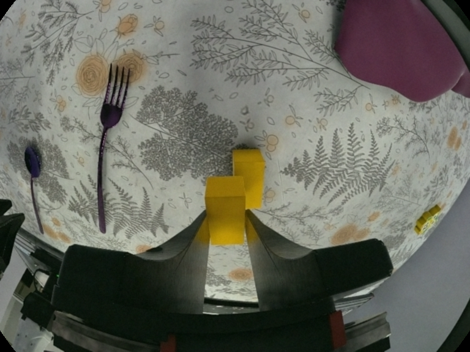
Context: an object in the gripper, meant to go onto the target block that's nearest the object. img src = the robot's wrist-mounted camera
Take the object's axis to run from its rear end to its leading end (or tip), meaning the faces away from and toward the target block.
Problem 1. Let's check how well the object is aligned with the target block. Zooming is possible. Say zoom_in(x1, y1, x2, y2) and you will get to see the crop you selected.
zoom_in(160, 110, 300, 250)
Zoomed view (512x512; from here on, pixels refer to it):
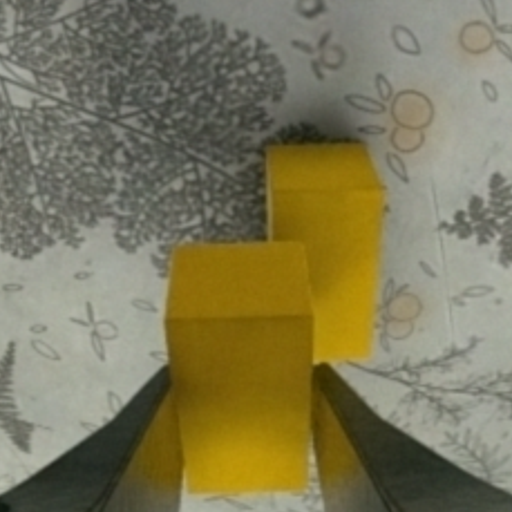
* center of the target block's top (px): (325,283)
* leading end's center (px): (241,337)
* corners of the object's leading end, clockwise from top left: (172,243), (303,239), (299,413), (191,417)
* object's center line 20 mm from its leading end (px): (243,401)
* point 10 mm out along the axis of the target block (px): (330,308)
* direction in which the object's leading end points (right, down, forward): [-0.05, -0.53, 0.84]
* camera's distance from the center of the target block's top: 16.6 cm
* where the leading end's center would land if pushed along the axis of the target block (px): (241,301)
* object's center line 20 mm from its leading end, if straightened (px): (243,399)

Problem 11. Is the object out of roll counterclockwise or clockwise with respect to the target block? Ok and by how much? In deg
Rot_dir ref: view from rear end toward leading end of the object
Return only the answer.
0°

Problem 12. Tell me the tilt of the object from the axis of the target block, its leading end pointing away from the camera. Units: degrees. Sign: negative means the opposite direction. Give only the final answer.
-1

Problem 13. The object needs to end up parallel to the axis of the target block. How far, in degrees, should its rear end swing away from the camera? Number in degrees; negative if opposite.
-1

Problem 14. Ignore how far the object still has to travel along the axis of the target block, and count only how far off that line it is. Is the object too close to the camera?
No.

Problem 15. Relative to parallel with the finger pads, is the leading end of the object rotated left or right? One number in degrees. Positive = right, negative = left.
0

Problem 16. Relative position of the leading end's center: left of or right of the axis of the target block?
left

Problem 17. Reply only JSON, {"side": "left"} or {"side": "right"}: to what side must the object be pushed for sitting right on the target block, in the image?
{"side": "right"}
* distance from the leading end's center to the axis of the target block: 20 mm
